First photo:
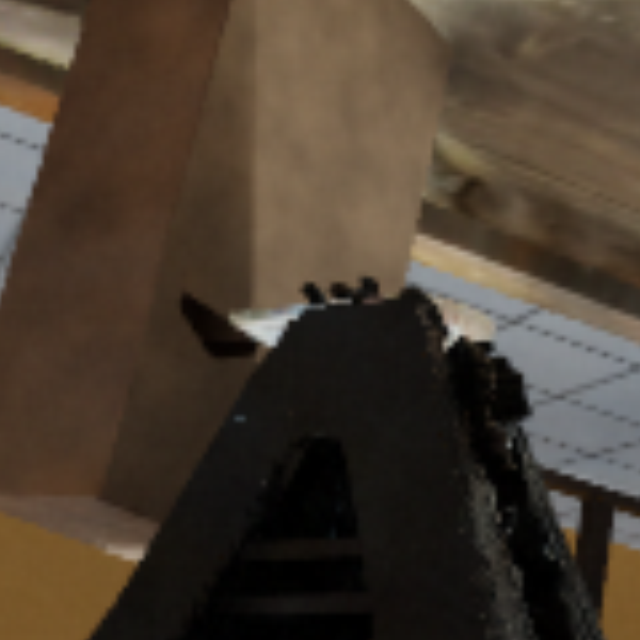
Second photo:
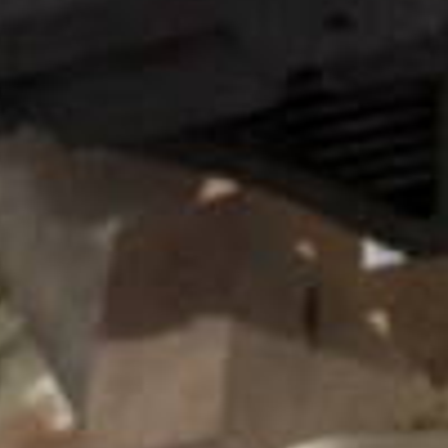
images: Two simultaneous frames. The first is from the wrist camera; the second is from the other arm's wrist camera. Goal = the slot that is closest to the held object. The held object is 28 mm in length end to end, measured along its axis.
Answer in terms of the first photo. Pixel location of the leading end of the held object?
[253, 332]
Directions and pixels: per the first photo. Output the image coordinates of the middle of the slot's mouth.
[218, 336]
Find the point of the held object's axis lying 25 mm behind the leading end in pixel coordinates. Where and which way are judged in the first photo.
[457, 324]
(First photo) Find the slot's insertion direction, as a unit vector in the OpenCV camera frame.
[-0.83, 0.02, 0.56]
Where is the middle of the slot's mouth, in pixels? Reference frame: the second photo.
[310, 314]
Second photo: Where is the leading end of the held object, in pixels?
[364, 248]
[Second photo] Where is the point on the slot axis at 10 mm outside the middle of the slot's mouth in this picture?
[360, 299]
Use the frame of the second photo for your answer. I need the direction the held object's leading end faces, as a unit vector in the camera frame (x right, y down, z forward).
[-0.90, 0.23, 0.36]
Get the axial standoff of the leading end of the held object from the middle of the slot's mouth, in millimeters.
12.5 mm
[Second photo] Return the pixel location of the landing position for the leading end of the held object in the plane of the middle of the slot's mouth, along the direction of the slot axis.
[302, 267]
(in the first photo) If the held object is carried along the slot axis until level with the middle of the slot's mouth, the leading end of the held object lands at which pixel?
[166, 336]
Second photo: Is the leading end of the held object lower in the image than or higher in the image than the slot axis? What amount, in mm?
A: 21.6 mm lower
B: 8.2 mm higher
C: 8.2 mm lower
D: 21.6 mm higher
B
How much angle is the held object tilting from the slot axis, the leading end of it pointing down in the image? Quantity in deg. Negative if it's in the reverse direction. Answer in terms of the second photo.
0
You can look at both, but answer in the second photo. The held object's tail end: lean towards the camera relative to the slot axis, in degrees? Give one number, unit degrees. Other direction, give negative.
0
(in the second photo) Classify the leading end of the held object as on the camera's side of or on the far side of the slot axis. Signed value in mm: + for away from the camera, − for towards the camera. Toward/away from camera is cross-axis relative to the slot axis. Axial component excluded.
2.5
